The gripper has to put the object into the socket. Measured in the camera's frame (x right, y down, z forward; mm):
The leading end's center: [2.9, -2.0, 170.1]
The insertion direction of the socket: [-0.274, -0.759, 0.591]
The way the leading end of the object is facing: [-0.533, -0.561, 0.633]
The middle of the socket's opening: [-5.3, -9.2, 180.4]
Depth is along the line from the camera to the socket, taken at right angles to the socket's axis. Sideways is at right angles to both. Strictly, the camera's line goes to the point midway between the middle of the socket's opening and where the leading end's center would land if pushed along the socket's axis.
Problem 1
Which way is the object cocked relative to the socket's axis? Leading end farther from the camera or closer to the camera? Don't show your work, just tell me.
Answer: farther
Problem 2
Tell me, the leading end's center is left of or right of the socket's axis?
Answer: right
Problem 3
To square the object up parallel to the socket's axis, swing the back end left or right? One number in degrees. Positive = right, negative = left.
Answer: -18
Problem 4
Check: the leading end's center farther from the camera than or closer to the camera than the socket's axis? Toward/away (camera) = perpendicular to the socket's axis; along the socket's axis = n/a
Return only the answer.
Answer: closer
